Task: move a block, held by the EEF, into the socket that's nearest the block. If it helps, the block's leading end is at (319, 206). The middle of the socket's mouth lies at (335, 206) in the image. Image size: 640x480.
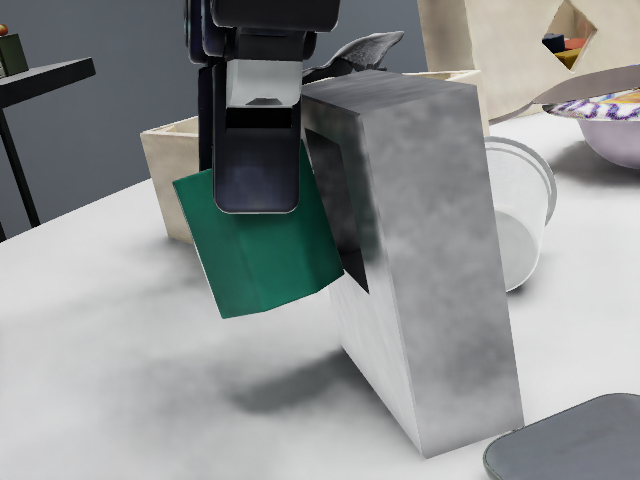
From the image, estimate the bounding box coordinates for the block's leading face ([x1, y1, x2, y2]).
[292, 137, 347, 274]
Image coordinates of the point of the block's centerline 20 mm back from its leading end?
(253, 228)
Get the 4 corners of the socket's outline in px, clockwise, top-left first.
(303, 126), (339, 144), (370, 295), (331, 256)
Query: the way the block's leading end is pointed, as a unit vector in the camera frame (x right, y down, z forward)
[0.93, -0.32, 0.18]
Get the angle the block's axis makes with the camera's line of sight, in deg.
79
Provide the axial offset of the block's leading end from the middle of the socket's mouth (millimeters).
2.6
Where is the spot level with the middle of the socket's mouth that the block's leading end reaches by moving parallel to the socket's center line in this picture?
(327, 203)
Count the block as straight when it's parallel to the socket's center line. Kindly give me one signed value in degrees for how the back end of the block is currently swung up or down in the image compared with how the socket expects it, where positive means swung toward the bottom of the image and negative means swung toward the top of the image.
+3°
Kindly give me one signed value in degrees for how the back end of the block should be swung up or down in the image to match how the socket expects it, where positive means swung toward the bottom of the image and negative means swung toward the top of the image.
-3°
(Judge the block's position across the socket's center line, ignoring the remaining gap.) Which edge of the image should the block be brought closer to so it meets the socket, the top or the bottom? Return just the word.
bottom
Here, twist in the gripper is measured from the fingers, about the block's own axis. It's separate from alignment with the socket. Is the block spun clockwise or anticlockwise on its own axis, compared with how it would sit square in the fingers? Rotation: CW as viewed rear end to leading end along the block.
Anticlockwise
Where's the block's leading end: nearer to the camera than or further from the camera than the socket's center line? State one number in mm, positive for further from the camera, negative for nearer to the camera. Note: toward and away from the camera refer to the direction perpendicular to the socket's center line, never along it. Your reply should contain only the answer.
9.0
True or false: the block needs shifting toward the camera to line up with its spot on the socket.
True
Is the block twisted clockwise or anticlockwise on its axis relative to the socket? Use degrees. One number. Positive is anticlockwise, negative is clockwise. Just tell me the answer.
11
